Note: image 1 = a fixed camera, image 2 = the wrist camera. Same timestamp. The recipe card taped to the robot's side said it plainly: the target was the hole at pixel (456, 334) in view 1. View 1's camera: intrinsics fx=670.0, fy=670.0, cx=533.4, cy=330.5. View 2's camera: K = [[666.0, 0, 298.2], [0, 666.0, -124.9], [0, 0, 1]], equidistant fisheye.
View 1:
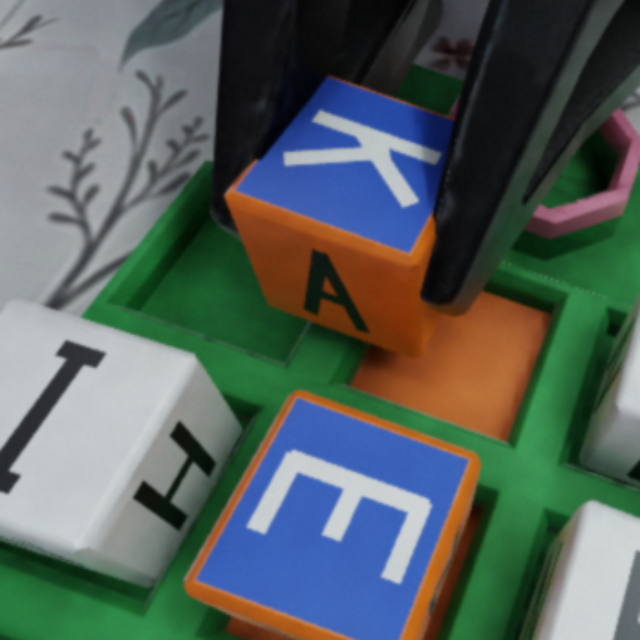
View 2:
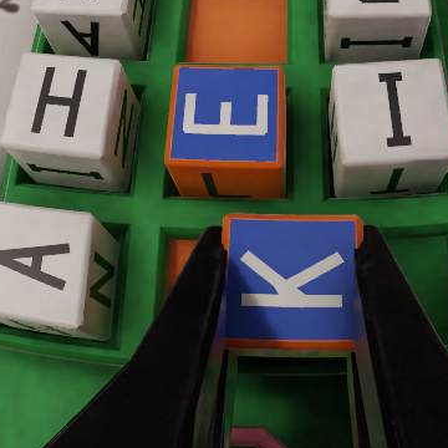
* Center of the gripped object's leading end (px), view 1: [377, 271]
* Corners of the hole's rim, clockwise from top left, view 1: [407, 238], [566, 293], [512, 446], [331, 381]
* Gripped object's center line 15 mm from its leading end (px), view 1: [367, 191]
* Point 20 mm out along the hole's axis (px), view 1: [464, 243]
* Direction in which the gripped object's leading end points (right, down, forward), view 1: [-0.13, 0.49, 0.86]
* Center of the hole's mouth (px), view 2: [224, 292]
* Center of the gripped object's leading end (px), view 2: [291, 300]
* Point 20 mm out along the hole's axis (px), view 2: [211, 271]
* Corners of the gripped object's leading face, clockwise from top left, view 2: [232, 242], [351, 244], [353, 357], [227, 355]
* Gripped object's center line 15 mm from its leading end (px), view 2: [291, 285]
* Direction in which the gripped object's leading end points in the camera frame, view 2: [-0.01, 0.71, 0.70]
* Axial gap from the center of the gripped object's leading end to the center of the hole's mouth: 5.3 mm
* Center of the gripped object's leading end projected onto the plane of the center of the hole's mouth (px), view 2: [291, 304]
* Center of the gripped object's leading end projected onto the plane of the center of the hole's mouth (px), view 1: [379, 293]
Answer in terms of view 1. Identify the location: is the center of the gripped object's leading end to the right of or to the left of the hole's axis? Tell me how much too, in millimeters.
9.8 mm left
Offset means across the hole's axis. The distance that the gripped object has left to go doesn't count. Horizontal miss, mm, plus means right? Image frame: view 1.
-9.8 mm
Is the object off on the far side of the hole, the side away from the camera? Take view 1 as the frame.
Yes
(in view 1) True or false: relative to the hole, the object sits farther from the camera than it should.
True
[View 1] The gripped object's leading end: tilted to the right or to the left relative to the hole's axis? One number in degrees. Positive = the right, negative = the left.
1
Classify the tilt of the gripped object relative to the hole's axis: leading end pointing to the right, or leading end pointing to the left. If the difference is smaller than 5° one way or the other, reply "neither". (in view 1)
neither
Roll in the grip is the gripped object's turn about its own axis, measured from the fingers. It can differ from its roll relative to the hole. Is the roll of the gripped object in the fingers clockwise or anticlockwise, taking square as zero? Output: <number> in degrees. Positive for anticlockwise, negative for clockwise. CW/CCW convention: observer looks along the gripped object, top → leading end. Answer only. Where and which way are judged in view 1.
-1
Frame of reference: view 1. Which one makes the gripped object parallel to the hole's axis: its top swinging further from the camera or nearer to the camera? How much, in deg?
0°
